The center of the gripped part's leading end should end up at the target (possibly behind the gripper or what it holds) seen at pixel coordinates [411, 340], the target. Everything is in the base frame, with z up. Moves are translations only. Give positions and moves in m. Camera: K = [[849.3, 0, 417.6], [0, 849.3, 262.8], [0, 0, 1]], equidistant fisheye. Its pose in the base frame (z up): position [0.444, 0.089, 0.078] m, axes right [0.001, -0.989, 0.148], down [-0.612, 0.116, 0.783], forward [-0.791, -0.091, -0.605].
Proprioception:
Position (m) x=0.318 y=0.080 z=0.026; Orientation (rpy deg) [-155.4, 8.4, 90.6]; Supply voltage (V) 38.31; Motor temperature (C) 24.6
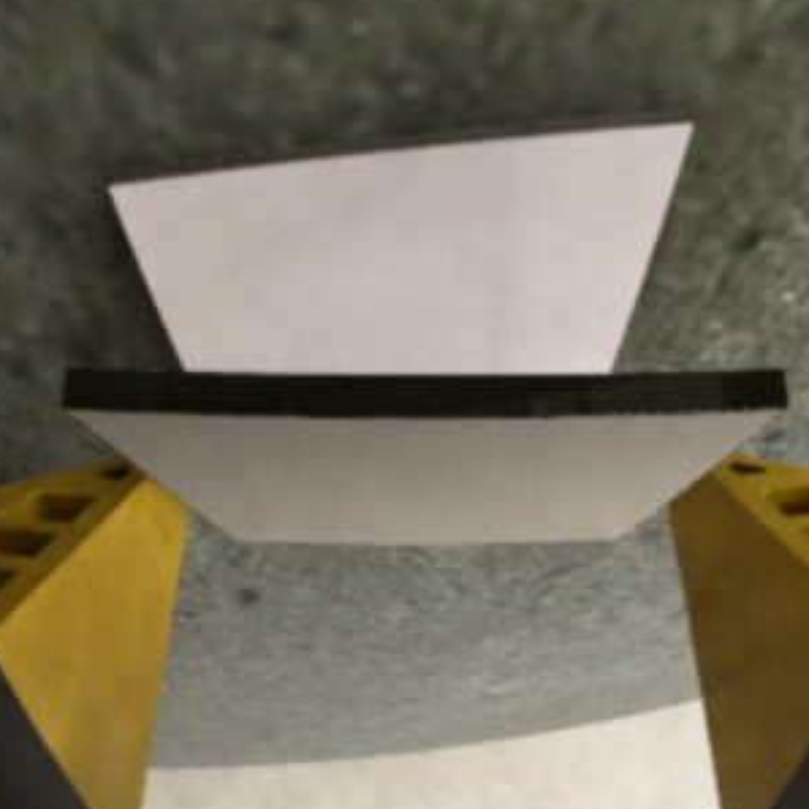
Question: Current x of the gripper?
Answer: 0.318 m
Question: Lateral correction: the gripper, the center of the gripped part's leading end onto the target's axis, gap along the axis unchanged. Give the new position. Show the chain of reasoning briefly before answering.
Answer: Now at x=0.318 y=0.080 z=0.026
Move by x=0.000 y=-0.001 z=0.000
x: 0.318 + 0.000 = 0.318
y: 0.080 - 0.001 = 0.079
z: 0.026 + 0.000 = 0.026
Answer: x=0.318 y=0.079 z=0.026
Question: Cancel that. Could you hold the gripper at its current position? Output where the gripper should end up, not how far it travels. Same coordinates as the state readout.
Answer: x=0.318 y=0.080 z=0.026
